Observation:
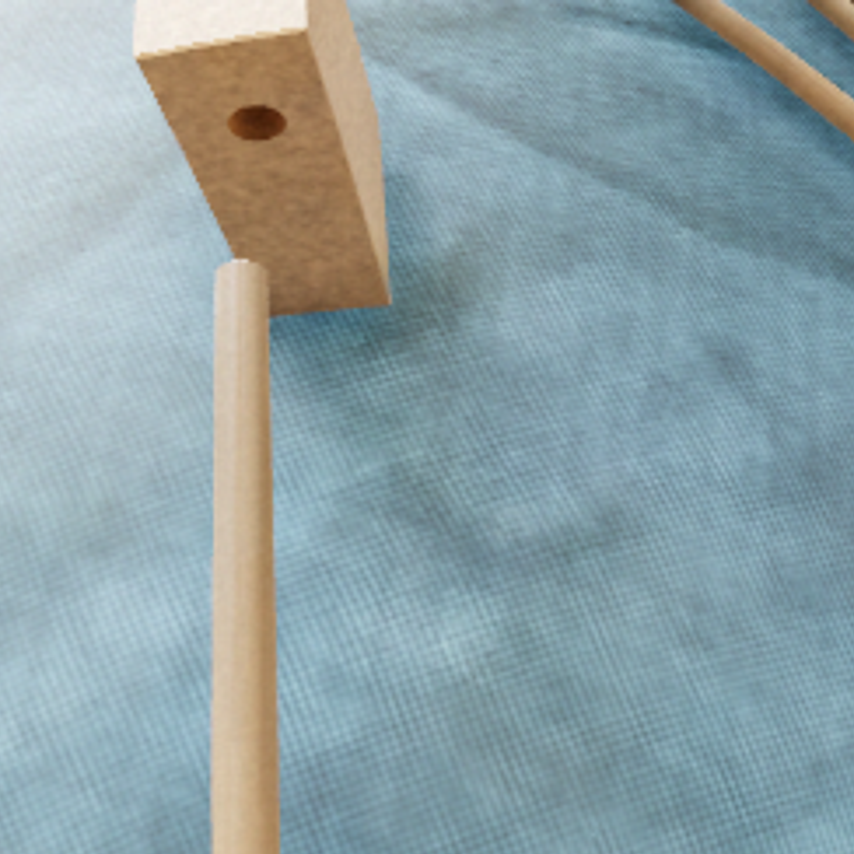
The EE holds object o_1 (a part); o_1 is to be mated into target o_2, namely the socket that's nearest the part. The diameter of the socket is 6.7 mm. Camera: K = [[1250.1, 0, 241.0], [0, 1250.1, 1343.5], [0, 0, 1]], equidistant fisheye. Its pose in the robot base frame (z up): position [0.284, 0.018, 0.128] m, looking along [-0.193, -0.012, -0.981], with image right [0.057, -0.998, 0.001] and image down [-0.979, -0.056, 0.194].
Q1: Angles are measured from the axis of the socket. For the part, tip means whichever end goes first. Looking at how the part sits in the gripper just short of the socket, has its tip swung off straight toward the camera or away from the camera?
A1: Its tip has swung 7° toward the camera.

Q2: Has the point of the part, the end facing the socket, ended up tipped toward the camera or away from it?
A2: Toward the camera

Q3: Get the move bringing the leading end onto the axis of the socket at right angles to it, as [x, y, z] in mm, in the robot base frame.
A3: [0.1, -1.8, -6.1]

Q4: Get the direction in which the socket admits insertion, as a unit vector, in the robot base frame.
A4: [1.00, 0.06, 0.00]

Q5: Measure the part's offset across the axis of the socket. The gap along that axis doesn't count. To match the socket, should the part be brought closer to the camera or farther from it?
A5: Farther

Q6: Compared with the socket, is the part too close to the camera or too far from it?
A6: Too close

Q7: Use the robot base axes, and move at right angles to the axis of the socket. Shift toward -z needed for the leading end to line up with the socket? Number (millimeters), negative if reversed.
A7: 6.1

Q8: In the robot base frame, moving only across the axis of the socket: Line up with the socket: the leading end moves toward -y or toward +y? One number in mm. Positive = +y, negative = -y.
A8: -1.8

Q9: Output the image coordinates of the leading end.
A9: [241, 269]

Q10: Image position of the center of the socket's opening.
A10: [256, 123]

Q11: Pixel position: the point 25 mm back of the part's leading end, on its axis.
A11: [243, 474]

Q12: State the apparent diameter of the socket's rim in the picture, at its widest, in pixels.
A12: 59

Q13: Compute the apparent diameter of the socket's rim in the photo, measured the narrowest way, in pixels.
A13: 35

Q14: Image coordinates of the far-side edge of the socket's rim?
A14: [256, 141]

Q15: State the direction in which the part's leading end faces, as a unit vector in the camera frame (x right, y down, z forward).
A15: [-0.01, -0.95, -0.31]

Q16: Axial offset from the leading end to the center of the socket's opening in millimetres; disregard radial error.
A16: 29.3 mm

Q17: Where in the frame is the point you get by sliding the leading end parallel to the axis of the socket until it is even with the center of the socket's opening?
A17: [240, 90]
